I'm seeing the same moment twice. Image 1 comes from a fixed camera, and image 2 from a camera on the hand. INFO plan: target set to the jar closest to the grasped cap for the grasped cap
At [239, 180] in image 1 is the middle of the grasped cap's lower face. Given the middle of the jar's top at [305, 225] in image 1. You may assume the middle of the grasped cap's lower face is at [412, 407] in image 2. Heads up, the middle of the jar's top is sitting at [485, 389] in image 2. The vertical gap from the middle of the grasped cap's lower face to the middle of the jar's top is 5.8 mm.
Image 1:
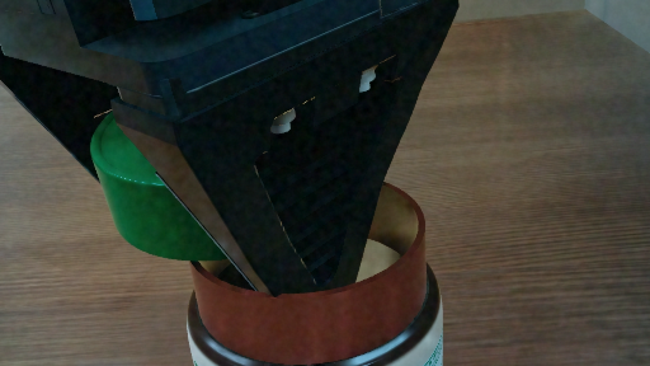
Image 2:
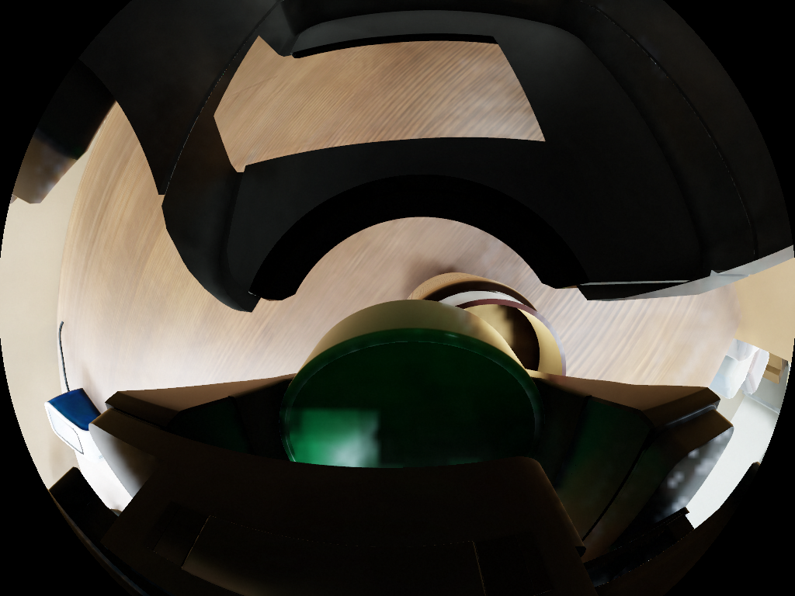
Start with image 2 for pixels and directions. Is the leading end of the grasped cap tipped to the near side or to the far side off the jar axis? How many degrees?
Near side, 6°
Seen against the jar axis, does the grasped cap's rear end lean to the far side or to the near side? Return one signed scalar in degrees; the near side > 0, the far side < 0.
-6
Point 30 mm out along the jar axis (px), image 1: [293, 113]
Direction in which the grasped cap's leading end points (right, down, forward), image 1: [0.14, 0.84, 0.53]
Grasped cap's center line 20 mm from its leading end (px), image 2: [411, 455]
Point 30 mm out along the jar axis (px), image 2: [512, 447]
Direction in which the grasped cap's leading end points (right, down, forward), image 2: [0.05, -0.24, 0.97]
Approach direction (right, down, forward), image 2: [0.07, -0.15, 0.99]
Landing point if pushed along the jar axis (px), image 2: [412, 398]
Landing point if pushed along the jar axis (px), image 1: [242, 200]
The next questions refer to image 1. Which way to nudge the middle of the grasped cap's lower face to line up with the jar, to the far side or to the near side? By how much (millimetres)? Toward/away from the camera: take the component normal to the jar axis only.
Near side, 17.9 mm
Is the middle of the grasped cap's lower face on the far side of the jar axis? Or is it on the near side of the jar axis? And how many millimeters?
Far side, 17.9 mm
